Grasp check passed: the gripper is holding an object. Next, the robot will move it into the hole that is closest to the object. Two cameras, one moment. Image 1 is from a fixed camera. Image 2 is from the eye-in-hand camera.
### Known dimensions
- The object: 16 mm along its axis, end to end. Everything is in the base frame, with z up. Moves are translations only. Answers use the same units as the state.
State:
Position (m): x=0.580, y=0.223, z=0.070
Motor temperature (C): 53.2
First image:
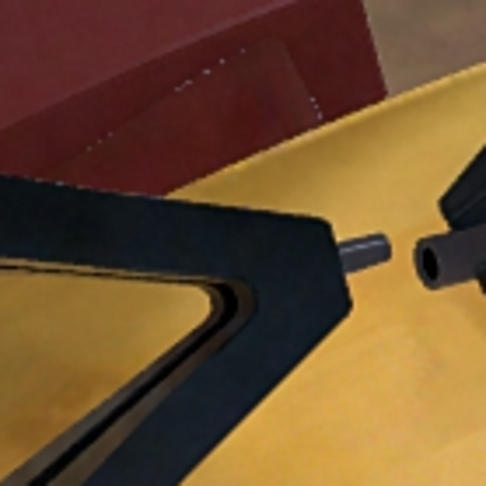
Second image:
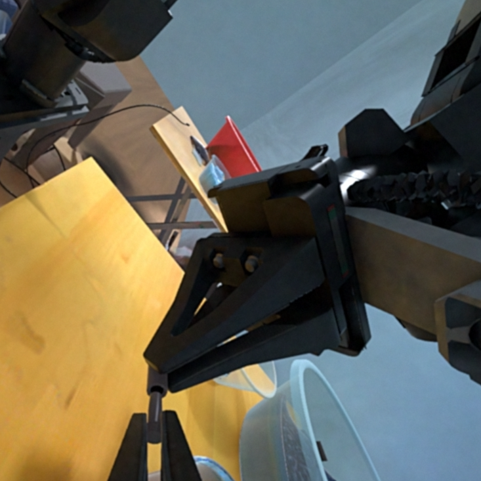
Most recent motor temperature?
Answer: 53.2 C
